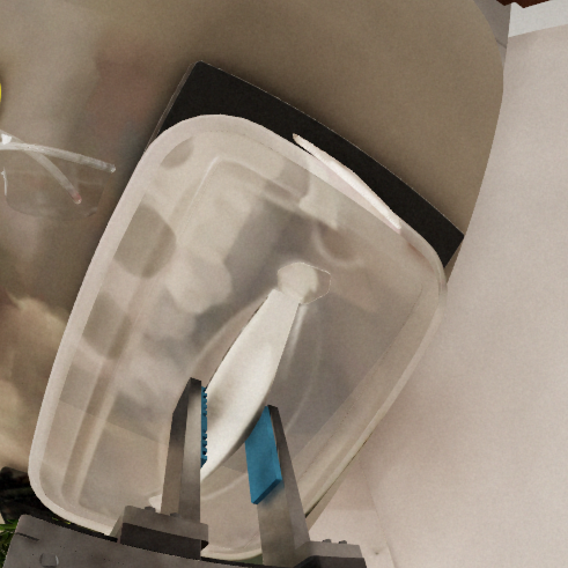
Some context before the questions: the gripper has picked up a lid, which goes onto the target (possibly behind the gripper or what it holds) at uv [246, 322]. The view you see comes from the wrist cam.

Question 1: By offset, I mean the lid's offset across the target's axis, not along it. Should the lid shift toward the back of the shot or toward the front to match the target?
Toward the front

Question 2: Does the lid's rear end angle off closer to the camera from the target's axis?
yes

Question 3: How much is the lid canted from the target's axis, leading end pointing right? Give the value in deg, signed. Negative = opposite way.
-9

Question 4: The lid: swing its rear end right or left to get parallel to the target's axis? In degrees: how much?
9° left

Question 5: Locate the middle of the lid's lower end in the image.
(231, 397)

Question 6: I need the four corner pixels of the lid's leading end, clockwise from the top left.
(177, 86), (460, 271), (259, 560), (20, 495)

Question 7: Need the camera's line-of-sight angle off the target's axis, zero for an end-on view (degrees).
26

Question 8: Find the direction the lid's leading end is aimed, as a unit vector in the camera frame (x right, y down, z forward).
[-0.13, -0.36, 0.93]

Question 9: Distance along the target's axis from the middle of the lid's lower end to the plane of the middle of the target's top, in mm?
61.2 mm

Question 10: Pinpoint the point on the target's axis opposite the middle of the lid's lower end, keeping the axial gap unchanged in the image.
(252, 375)

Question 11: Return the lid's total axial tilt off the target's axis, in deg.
11
